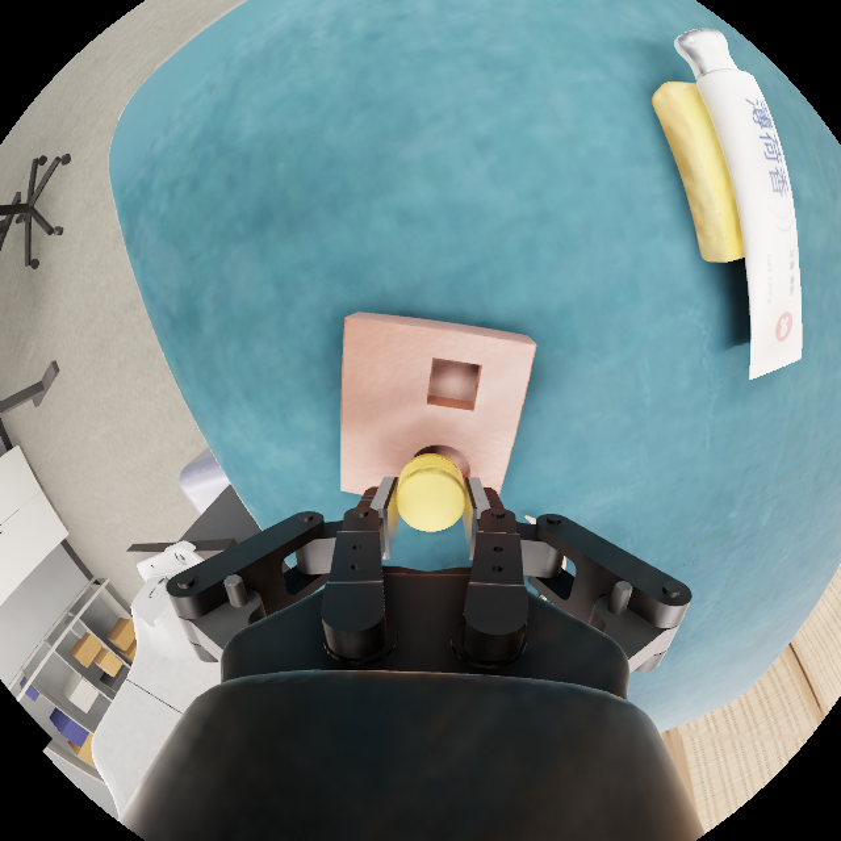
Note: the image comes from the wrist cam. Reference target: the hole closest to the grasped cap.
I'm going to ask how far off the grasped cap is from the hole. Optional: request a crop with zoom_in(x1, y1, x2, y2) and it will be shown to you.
zoom_in(370, 440, 510, 580)
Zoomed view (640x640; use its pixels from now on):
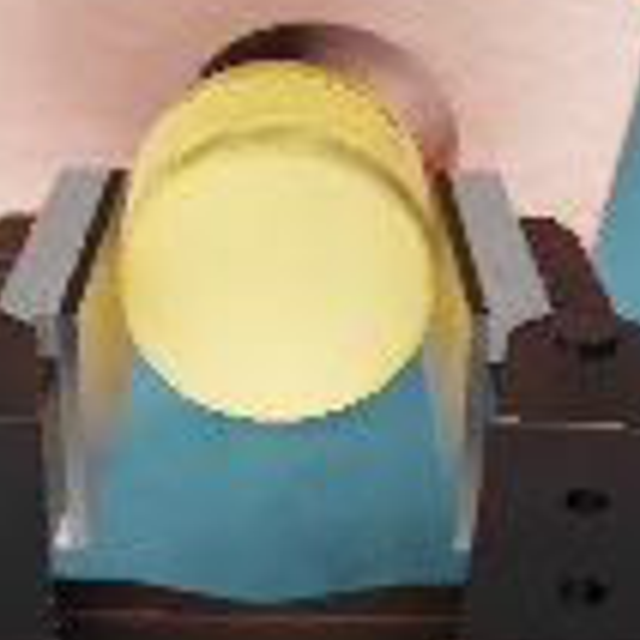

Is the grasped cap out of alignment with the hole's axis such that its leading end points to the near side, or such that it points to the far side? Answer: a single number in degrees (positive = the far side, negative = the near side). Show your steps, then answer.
Leading end at (278, 202)
20 mm back along its center line: (276, 285)
If it were straight, that would be at (261, 323)
The difference has a component of 36.2 px to the near side
At about 8.41 px/mm, that's 36.2 / 8.41 = 4.3 mm
Its tail end leans asin(4.3 / 20) = 12° that way, so its leading end points to the far side
=> 12

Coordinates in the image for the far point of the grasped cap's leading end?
(263, 332)

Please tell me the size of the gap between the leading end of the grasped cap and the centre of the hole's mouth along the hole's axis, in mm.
14.4 mm

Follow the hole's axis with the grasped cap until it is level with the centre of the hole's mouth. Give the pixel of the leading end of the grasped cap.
(289, 128)
